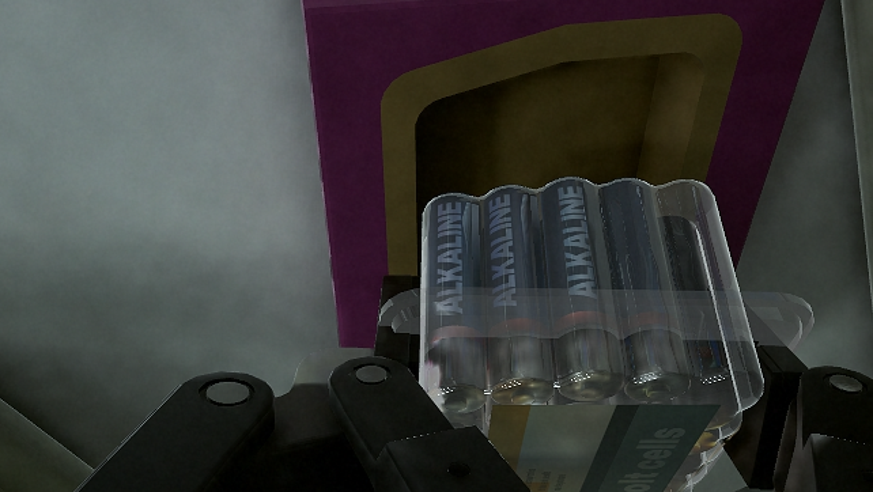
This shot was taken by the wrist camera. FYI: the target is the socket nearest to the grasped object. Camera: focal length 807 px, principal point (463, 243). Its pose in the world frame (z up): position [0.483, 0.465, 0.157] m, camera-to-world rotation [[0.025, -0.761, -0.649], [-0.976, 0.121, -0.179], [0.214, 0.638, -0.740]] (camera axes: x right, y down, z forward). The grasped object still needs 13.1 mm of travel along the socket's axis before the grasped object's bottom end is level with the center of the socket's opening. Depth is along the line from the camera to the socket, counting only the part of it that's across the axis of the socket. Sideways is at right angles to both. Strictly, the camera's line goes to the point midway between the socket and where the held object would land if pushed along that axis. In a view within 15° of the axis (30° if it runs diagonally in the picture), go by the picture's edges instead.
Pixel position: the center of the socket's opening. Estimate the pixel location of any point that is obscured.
(550, 206)
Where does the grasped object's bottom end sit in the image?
(550, 276)
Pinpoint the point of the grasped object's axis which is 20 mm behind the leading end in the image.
(558, 357)
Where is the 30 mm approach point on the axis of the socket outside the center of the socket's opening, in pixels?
(596, 300)
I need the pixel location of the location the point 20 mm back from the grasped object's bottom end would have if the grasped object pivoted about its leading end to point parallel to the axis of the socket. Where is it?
(580, 344)
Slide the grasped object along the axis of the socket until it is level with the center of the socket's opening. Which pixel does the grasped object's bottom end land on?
(533, 237)
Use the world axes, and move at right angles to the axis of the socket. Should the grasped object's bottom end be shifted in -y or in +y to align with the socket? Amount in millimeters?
3.1 mm -y
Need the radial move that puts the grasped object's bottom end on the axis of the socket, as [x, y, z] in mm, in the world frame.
[8.5, -3.1, 0.0]
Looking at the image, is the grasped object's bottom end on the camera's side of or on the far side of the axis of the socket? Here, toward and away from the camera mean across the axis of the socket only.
far side
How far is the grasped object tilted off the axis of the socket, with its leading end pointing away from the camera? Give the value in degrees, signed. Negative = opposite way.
-6
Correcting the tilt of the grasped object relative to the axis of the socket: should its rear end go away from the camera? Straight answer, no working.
no
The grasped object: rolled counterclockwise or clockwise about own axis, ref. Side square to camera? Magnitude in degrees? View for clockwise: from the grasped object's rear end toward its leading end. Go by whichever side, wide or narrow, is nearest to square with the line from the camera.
10° clockwise
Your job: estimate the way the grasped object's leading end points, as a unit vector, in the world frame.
[0.21, -0.19, -0.96]
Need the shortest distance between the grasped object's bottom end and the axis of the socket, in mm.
9.0
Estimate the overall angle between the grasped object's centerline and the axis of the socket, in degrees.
16
